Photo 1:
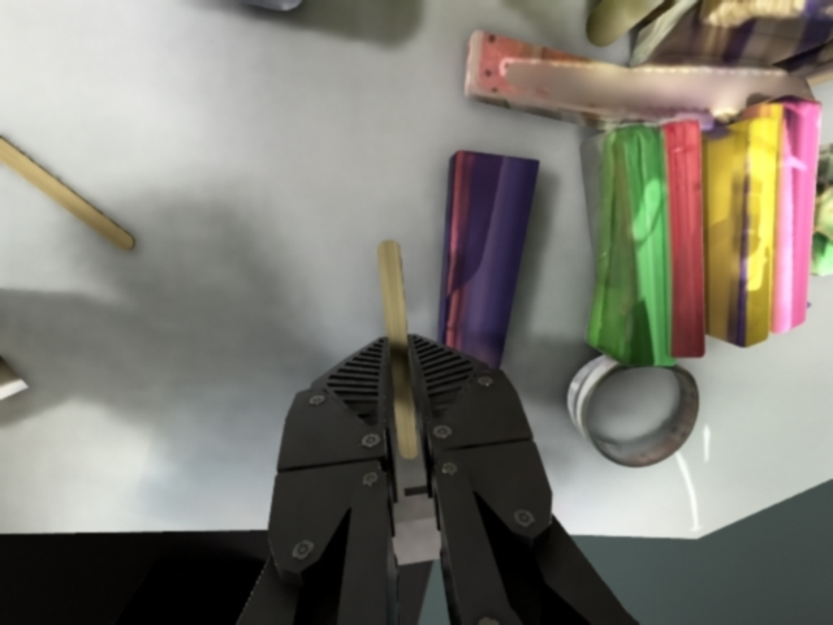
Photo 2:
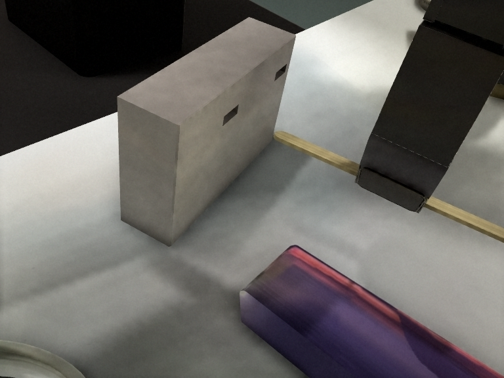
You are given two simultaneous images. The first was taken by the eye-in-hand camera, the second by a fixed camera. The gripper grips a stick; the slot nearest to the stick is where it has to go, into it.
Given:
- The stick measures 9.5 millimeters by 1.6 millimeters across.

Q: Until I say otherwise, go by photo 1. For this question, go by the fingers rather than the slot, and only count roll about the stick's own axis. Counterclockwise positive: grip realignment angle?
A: +14°
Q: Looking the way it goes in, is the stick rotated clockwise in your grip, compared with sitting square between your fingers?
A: Yes
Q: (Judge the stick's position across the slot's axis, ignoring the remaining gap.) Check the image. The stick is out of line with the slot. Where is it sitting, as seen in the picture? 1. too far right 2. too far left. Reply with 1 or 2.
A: 2
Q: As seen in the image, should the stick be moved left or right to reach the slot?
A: Right
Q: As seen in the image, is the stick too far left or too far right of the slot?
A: Too far left
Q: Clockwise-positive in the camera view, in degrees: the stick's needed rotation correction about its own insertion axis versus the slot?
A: -14°
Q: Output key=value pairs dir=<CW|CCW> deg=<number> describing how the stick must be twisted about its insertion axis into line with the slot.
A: dir=CCW deg=14
